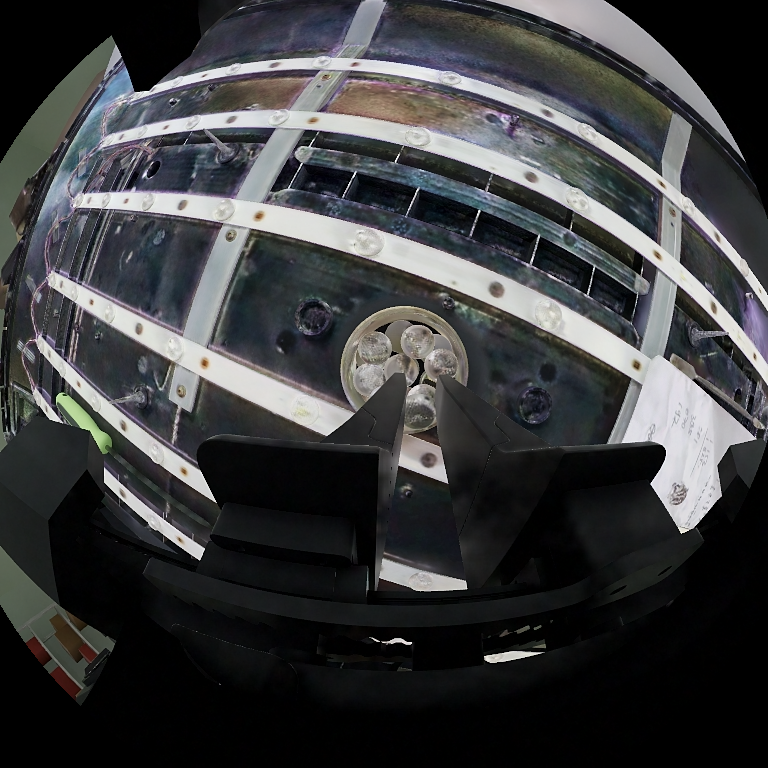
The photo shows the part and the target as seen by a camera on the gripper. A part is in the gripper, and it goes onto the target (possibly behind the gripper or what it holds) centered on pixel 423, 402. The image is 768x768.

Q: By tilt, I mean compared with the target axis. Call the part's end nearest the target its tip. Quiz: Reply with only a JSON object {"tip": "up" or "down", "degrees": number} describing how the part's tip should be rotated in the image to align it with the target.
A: {"tip": "down", "degrees": 20}

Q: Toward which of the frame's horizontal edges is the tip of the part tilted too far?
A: Toward the top edge

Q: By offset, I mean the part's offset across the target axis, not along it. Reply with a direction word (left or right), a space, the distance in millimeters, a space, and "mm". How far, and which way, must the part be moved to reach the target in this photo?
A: right 2.9 mm

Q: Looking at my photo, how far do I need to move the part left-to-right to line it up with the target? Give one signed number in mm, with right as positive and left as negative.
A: +2.9 mm

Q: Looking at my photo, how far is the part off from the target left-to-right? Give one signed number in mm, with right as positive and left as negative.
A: -2.9 mm
